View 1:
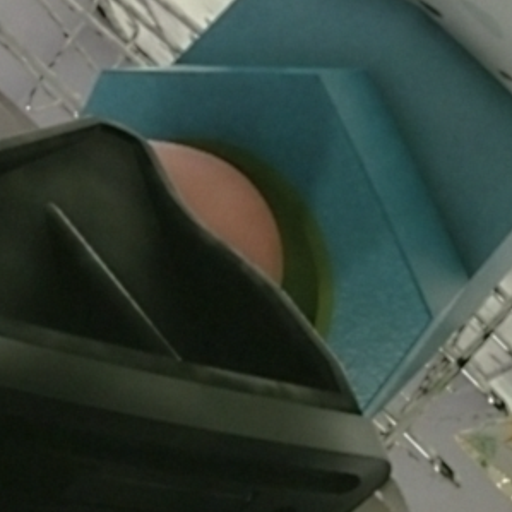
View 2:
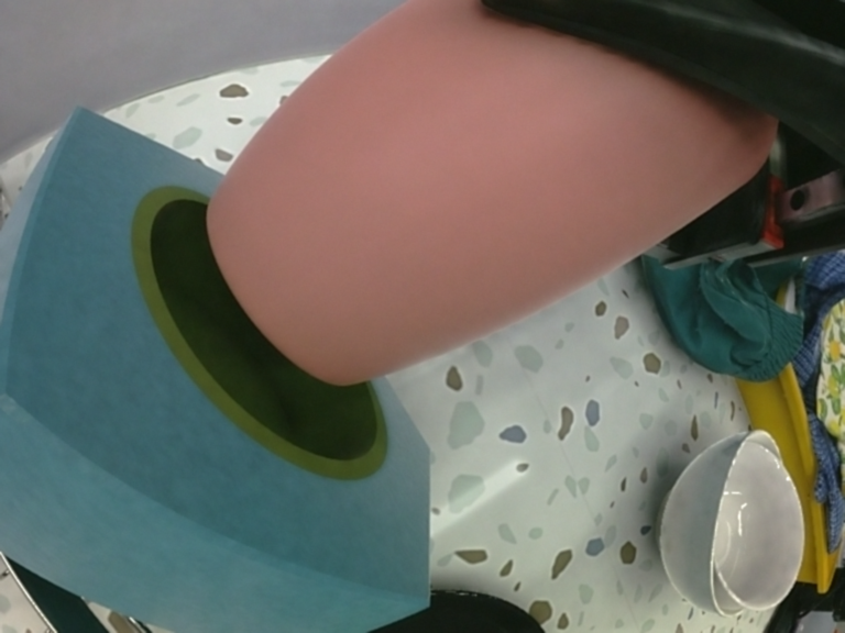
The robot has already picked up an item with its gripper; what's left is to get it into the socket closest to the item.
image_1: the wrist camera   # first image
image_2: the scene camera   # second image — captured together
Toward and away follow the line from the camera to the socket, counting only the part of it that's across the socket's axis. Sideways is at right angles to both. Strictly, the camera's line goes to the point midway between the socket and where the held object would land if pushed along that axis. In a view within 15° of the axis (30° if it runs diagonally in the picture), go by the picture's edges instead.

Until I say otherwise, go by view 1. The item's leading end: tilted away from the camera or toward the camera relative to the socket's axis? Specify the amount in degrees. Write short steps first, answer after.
If it were straight, the item would be seen about 33° from end-on
It's seen about 32° from end-on
Its tail end leans 33 - 32 = 1° toward the camera, so its leading end points away from the camera
Final answer: 1° away
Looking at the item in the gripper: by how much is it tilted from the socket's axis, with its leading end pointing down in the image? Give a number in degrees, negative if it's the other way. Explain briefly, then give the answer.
Leading end at (187, 252)
10 mm back along its center line: (167, 262)
If it were straight, that would be at (166, 260)
The difference has a component of 2.6 px down in the image
At about 4.19 px/mm, that's 2.6 / 4.19 = 0.6 mm
Its tail end leans asin(0.6 / 10) = 3° that way, so its leading end points up in the image
Final answer: -3
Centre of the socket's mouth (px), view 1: (198, 283)
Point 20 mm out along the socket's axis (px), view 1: (155, 302)
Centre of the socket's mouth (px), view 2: (278, 318)
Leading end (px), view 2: (286, 287)
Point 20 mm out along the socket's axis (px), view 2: (352, 257)
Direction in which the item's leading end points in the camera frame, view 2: [-0.83, 0.55, 0.09]
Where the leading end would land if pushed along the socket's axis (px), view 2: (275, 296)
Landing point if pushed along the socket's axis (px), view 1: (194, 249)
